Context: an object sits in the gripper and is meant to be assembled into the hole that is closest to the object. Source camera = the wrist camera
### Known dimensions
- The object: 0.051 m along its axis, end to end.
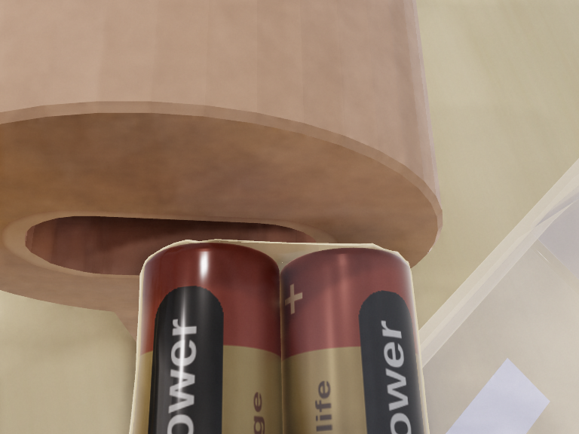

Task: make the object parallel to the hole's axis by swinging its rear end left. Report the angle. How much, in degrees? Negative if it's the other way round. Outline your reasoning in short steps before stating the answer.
Leading end at (280, 255)
10 mm back along its center line: (282, 348)
If it were straight, that would be at (281, 348)
The difference has a component of 0.5 px right
At about 9.88 px/mm, that's 0.5 / 9.88 = 0.1 mm
Its rear end leans asin(0.1 / 10) = 1° that way, so its leading end points left
So: 1

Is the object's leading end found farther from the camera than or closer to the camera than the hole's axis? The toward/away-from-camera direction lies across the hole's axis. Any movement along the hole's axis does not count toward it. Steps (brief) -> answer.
Leading end at (280, 255), hole at (177, 251)
Gap along the axis ≈ 2.4 mm
Pushed straight in, it lands at (280, 234)
Its miss has a component of 18.4 px closer to the camera
Scale that way ≈ 3.18 px/mm
Offset = 18.4 / 3.18 = 5.8 mm
So: closer

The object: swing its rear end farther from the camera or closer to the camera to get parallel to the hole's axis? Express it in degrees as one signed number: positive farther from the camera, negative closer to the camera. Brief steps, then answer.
If it were straight, the object would be seen about 70° from end-on
It's seen about 69° from end-on
Its rear end leans 70 - 69 = 1° closer to the camera, so its leading end points farther from the camera
So: 1

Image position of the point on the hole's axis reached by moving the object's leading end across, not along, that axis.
(176, 271)
